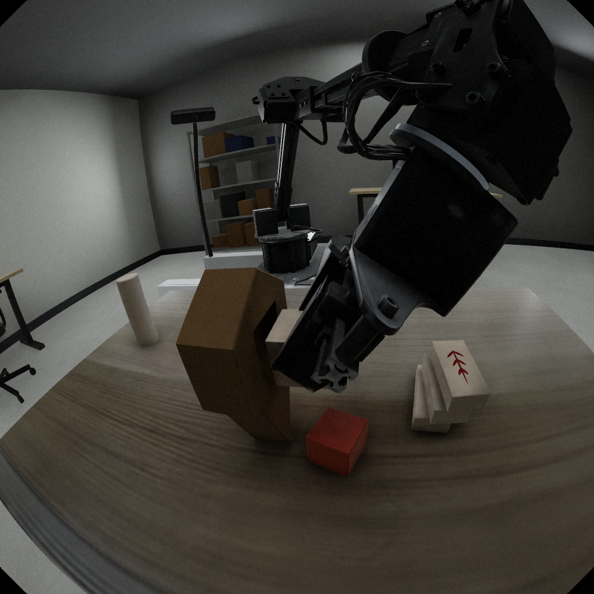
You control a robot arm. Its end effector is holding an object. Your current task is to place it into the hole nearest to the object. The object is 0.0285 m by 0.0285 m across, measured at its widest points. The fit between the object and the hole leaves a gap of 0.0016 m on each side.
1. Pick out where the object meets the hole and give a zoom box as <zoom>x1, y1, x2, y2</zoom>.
<zoom>180, 260, 340, 420</zoom>
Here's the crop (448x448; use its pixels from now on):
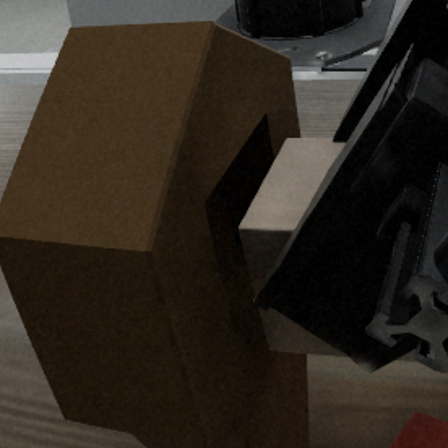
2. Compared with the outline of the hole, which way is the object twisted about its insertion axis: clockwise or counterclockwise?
It's twisted counterclockwise.
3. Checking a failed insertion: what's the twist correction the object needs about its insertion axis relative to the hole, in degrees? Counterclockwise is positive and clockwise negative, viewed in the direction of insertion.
-3°
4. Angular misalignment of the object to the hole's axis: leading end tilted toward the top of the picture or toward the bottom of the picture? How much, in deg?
0°
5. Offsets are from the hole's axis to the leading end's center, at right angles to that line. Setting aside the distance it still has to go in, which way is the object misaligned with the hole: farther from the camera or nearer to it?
Farther
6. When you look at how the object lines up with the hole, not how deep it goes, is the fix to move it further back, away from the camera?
No
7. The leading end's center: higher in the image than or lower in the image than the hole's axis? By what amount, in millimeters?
Lower, 2.0 mm
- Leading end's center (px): (277, 242)
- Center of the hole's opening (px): (252, 230)
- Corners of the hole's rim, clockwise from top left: (266, 112), (288, 250), (239, 355), (204, 202)
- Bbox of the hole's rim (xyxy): [204, 112, 288, 355]
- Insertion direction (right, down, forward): [-0.97, 0.00, 0.26]
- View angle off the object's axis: 71°
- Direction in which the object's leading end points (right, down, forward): [-0.96, 0.01, 0.27]
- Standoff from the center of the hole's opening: 3.0 mm
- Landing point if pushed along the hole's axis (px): (262, 241)
